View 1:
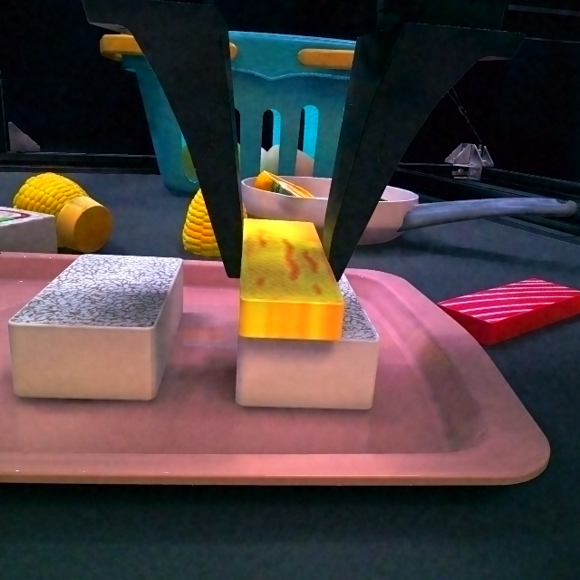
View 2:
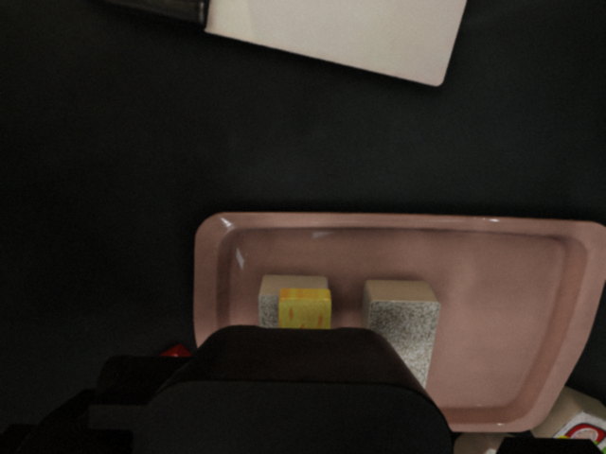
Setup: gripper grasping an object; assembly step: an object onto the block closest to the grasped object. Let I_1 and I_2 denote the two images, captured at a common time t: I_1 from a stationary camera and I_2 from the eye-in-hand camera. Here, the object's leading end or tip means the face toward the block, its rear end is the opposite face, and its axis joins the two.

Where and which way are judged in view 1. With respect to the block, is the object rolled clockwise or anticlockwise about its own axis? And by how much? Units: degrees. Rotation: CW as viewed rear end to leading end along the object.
anticlockwise, 1 degree
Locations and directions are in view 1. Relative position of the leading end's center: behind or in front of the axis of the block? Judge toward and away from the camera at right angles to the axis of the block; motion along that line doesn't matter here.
in front
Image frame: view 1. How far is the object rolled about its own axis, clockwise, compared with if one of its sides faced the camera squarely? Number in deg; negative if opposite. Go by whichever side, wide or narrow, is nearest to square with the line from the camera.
-5
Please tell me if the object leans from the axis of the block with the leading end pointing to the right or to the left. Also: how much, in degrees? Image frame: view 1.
left, 1 degree
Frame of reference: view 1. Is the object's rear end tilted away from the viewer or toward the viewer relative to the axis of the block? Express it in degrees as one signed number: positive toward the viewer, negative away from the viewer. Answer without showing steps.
3
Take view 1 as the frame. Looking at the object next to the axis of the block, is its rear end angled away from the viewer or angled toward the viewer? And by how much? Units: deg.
toward, 3 degrees
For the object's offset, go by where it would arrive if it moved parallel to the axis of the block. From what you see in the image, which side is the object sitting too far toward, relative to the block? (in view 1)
The left
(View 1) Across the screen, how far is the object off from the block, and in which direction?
6 mm to the left
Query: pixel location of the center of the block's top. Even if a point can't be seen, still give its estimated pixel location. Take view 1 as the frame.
(300, 293)
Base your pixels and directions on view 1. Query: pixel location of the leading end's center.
(282, 285)
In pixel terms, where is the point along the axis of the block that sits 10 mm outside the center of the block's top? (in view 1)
(303, 262)
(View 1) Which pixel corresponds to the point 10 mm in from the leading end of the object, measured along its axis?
(284, 254)
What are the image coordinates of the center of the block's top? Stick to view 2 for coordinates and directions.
(292, 349)
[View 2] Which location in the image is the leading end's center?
(304, 350)
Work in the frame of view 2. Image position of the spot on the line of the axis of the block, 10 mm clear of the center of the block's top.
(292, 362)
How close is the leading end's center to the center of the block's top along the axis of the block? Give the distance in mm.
3 mm
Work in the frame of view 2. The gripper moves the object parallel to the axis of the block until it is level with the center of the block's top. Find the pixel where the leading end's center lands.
(304, 346)
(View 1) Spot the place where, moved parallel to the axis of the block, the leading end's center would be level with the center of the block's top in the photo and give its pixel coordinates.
(281, 294)
